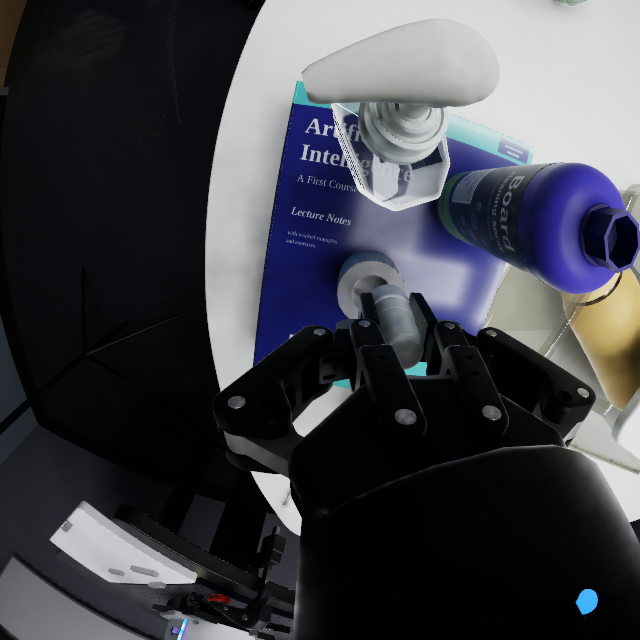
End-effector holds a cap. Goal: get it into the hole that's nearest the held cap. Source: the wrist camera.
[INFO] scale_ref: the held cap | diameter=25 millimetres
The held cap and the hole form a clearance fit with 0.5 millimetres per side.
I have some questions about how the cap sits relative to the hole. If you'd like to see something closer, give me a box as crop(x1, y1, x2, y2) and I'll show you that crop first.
crop(290, 220, 450, 380)
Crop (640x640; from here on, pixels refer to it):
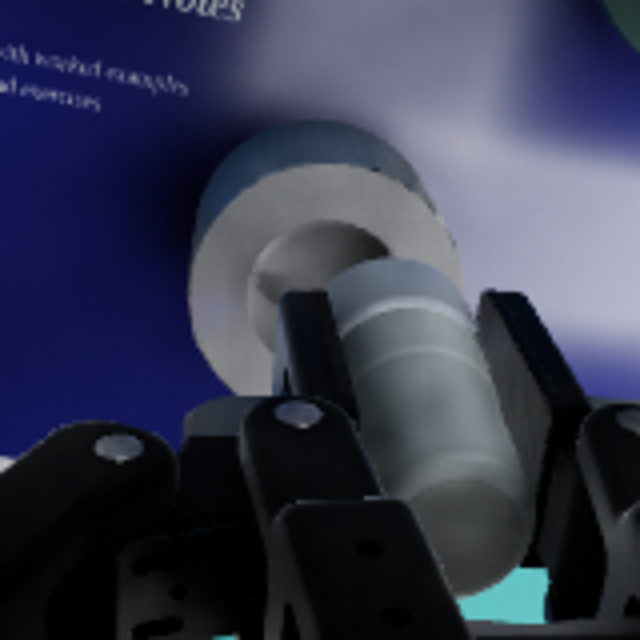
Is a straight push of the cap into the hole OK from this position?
No. Swing the cap's back end 4.6 deg nearer to the camera, pivoting on its leading end. Shift the cap 7.6 mm to the left and 0.7 mm further from the camera. Then push it straight in.
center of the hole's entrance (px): (326, 298)
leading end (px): (387, 337)
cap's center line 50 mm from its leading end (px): (453, 531)
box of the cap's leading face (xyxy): [300, 256, 472, 414]
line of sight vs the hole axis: 19.4 deg
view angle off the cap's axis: 26.5 deg
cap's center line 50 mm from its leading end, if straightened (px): (433, 504)
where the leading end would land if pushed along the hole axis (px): (371, 283)
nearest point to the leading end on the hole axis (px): (336, 353)
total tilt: 4.9 deg
